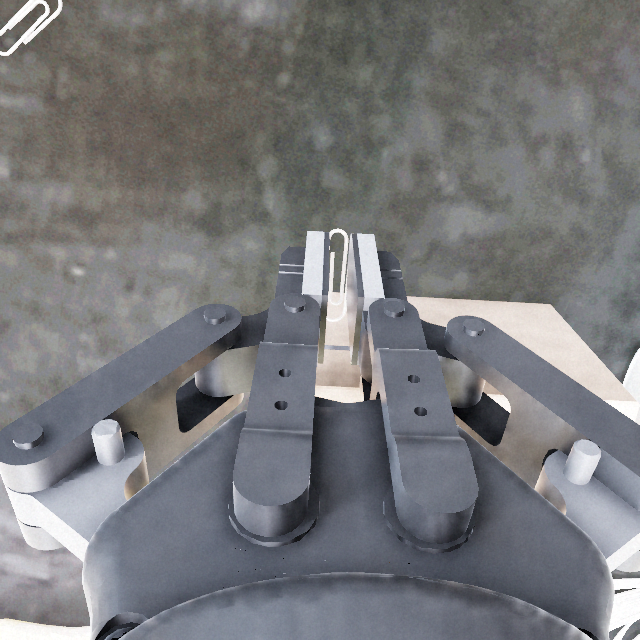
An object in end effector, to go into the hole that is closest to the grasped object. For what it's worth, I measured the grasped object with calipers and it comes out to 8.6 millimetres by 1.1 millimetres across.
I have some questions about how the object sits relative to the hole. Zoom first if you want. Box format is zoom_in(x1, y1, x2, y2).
zoom_in(250, 220, 440, 410)
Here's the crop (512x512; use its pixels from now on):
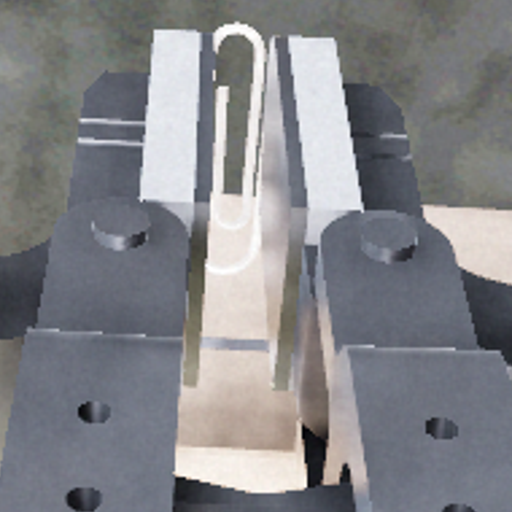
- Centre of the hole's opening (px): (232, 344)
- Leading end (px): (221, 274)
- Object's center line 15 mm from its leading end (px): (232, 147)
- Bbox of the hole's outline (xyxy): [189, 336, 275, 351]
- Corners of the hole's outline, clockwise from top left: (189, 336), (274, 341), (275, 351), (189, 347)
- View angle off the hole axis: 64 degrees
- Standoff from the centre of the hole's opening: 0.0089 m
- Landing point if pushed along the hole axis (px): (216, 343)
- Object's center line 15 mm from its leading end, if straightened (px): (230, 153)
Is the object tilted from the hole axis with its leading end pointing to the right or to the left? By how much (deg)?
1 degree left
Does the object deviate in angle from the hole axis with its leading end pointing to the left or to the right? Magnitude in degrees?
1 degree left
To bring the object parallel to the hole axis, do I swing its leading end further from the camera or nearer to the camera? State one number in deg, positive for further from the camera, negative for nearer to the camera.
12
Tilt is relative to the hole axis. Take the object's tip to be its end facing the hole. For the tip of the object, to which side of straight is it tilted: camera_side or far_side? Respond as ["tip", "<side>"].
["tip", "camera_side"]
